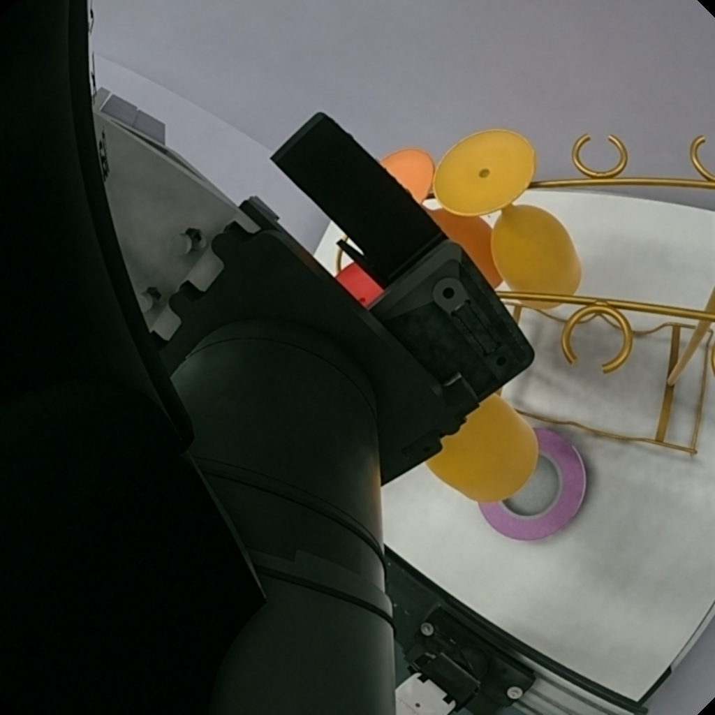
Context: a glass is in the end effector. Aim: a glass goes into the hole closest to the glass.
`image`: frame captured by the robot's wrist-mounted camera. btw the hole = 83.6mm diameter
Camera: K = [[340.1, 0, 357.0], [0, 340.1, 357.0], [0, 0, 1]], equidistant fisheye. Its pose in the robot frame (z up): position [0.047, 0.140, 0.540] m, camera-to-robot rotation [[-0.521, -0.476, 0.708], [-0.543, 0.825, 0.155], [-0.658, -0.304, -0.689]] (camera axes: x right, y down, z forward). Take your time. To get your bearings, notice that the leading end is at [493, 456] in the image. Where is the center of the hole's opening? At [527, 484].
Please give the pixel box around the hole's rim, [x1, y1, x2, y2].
[498, 452, 558, 515]

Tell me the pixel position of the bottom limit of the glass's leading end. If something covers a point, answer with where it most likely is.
[490, 503]

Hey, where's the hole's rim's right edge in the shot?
[558, 479]

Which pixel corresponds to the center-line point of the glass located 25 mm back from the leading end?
[481, 446]

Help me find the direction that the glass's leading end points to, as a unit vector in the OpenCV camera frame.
[0.68, 0.53, 0.51]

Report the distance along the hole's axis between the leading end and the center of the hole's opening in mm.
Can't tell exactly when looking along the axis: about 131 to 178 mm. A look from the side would help.

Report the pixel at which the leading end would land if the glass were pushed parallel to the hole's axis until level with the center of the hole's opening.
[533, 463]

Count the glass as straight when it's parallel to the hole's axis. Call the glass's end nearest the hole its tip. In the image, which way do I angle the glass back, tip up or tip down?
Tip up

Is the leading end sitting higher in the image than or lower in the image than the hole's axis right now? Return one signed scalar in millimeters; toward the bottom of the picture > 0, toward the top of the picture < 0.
-26.6

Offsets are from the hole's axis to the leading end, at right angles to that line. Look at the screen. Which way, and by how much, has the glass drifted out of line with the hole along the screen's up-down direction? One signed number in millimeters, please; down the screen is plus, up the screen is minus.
-26.6 mm

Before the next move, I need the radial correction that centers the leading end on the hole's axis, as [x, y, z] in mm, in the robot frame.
[-12.0, 25.8, 0.0]

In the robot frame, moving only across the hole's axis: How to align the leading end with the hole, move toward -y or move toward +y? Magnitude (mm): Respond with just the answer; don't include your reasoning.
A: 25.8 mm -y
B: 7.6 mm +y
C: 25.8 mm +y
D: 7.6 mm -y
C

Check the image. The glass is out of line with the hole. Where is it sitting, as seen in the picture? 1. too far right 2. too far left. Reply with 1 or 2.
1

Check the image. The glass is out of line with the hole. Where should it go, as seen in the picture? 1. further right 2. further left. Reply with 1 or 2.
2

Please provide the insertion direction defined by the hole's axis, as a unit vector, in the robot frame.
[0.00, 0.00, -1.00]

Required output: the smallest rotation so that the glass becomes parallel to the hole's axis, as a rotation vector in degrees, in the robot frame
[-9, -14, 0]

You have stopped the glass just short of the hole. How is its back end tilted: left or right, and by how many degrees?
Left, 3.6°
